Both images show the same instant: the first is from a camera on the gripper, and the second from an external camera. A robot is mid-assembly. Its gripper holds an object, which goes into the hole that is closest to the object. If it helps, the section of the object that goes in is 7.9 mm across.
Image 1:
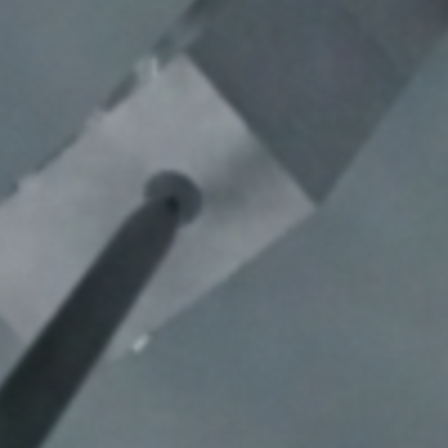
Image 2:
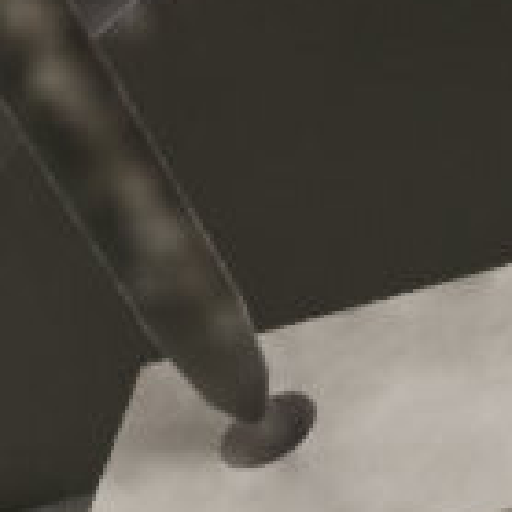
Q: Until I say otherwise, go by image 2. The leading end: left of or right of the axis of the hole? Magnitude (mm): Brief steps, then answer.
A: Leading end at [257, 418], hole at [267, 430]
Gap along the axis ≈ 1.4 mm
Pushed straight in, it lands at [265, 430]
Its miss has a component of 1.7 px left
Scale that way ≈ 12.37 px/mm
Offset = 1.7 / 12.37 = 0.1 mm
Answer: Left, 0.1 mm
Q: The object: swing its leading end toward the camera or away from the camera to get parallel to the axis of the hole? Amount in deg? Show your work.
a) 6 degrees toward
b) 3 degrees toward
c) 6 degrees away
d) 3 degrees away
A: Leading end at [257, 418]
30 mm back along its center line: [71, 111]
If it were straight, that would be at [67, 124]
The difference has a component of 9.4 px away from the camera
At about 5.49 px/mm, that's 9.4 / 5.49 = 1.7 mm
Its rear end leans asin(1.7 / 30) = 3° that way, so its leading end points toward the camera
Answer: d
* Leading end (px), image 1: [170, 201]
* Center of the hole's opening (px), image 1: [172, 198]
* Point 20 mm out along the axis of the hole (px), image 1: [123, 253]
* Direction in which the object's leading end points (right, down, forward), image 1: [0.21, -0.32, 0.92]
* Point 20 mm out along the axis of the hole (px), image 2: [147, 245]
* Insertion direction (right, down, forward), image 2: [0.51, 0.63, 0.59]
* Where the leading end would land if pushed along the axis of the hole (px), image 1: [173, 198]
